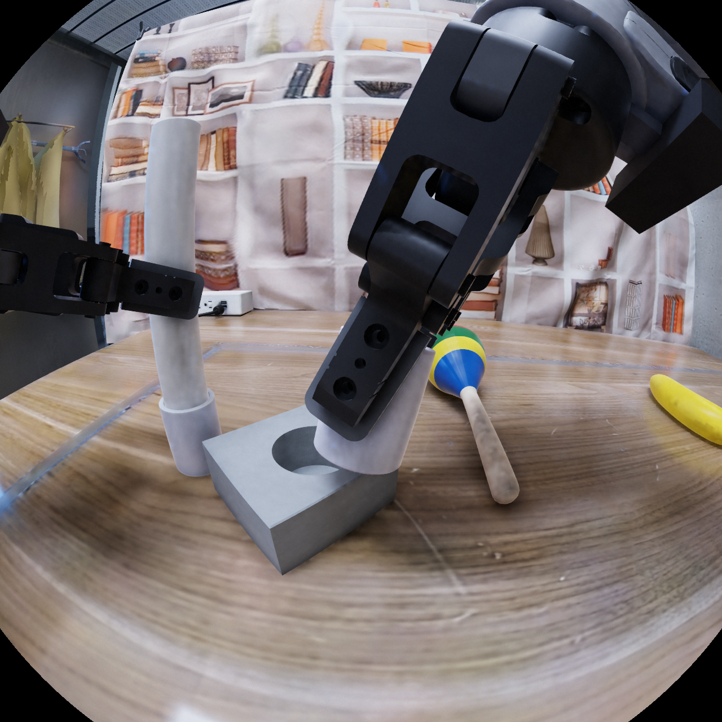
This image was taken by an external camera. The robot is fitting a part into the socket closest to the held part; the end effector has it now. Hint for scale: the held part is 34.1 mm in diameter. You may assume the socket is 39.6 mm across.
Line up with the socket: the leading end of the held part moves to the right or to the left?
left
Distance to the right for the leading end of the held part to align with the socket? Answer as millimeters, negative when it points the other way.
-18
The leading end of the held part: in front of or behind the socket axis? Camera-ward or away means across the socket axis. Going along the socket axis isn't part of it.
in front
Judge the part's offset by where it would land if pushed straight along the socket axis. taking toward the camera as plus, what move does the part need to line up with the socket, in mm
-24 mm
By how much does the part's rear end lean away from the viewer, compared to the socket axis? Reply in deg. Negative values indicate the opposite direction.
9
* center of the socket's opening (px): (313, 447)
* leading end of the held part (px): (357, 451)
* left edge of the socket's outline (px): (272, 447)
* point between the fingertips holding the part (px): (361, 394)
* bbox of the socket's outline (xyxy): [271, 426, 356, 475]
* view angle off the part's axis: 65°
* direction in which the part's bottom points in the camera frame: [-0.25, 0.96, 0.15]
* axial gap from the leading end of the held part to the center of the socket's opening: 16 mm
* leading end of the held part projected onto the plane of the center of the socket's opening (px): (356, 481)
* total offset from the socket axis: 30 mm
